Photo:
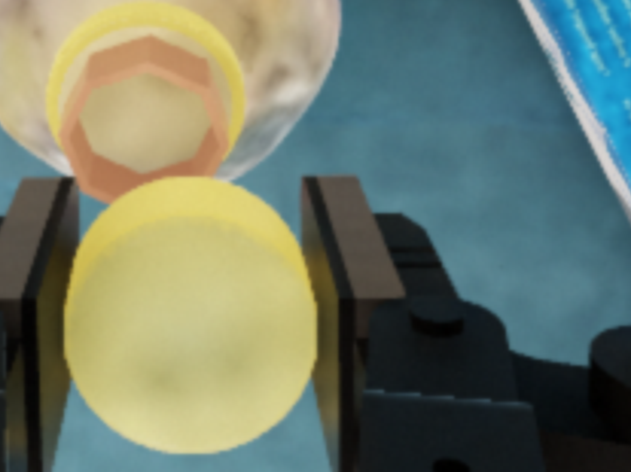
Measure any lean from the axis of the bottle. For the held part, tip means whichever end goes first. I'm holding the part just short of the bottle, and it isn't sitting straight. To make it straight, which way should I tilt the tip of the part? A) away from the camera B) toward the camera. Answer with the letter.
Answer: B
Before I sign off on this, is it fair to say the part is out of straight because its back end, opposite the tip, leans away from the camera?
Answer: No
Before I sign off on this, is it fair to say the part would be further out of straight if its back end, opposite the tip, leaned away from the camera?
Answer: No
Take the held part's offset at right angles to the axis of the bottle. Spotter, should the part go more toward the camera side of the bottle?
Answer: Yes
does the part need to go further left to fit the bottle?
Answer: yes
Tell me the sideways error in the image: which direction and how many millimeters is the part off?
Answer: Right, 6 mm
